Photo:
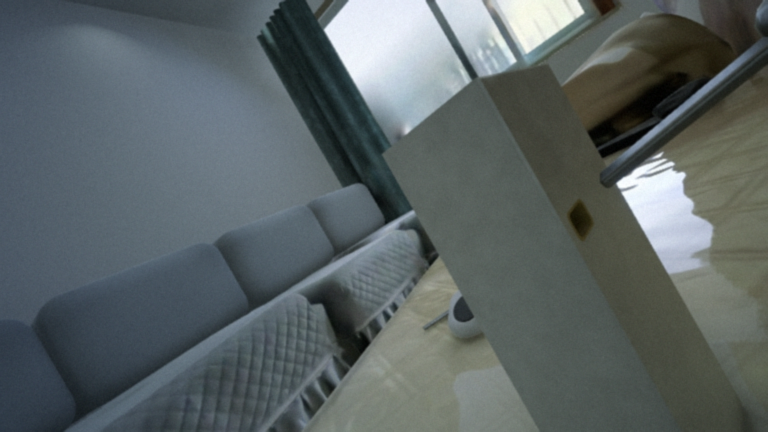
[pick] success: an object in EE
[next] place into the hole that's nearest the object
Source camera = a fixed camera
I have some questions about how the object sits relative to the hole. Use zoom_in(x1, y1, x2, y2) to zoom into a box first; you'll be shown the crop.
zoom_in(398, 0, 768, 370)
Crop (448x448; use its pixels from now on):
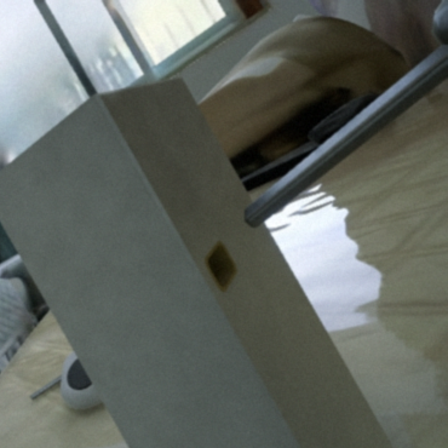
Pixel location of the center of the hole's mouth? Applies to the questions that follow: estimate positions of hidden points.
(221, 265)
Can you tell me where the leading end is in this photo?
(247, 220)
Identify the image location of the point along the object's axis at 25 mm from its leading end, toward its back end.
(412, 87)
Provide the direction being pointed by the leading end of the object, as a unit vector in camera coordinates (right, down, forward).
[-0.47, 0.64, 0.61]
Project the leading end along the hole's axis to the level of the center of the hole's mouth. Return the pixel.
(216, 232)
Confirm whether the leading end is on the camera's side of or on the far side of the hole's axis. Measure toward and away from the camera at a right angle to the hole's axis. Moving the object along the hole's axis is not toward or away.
far side
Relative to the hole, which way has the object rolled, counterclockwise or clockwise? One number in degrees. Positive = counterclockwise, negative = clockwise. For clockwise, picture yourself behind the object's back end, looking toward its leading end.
9
